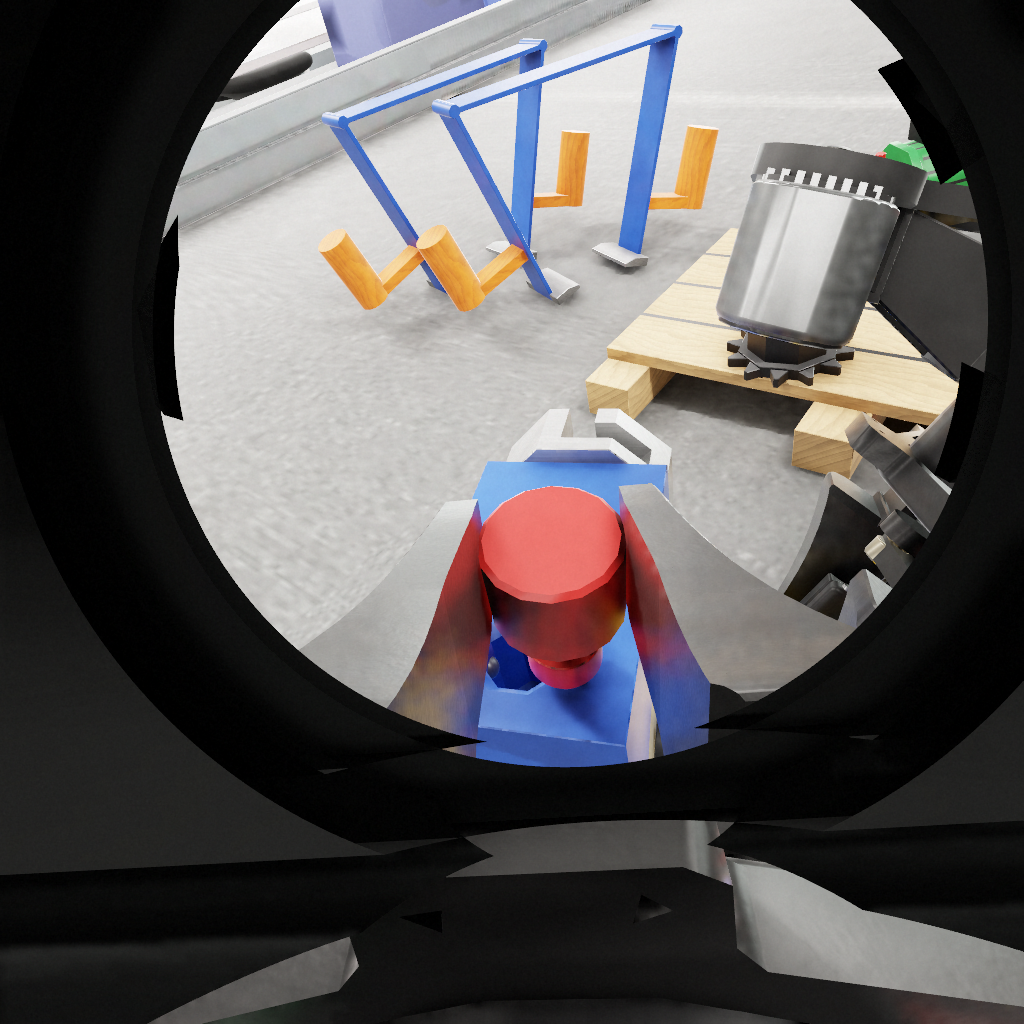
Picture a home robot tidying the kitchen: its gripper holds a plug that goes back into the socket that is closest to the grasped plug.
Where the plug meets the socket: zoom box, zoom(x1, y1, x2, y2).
zoom(370, 370, 780, 780)
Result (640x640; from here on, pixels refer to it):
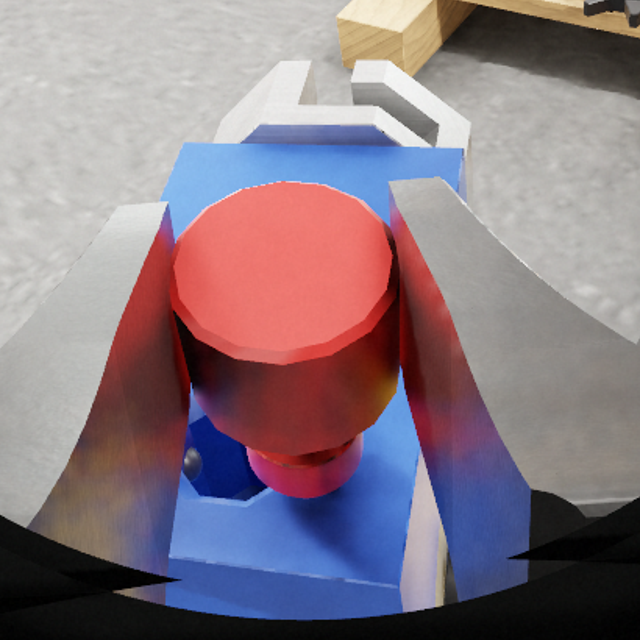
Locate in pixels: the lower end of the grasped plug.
(306, 459)
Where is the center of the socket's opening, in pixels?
(234, 439)
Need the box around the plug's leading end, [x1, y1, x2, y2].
[258, 417, 354, 503]
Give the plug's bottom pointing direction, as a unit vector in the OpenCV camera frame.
[0.12, 0.66, 0.74]
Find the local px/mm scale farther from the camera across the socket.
5.5
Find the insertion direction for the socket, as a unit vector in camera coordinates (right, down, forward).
[0.19, 0.73, 0.66]
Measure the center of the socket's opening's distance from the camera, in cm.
17.0 cm
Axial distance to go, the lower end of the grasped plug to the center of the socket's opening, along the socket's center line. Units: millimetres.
2.1 mm
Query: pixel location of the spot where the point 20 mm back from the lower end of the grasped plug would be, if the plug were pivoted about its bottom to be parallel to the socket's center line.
(284, 367)
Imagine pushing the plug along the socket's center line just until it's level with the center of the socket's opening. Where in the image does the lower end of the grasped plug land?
(308, 468)
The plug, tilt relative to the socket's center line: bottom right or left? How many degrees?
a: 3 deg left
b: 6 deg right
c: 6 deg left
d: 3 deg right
a
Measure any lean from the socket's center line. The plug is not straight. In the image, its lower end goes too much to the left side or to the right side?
left
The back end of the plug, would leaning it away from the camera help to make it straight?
Yes
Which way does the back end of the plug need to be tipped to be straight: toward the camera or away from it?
The back end needs to be tipped away from the camera.
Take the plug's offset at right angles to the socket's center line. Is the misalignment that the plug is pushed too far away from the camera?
No
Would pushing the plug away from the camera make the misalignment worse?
No
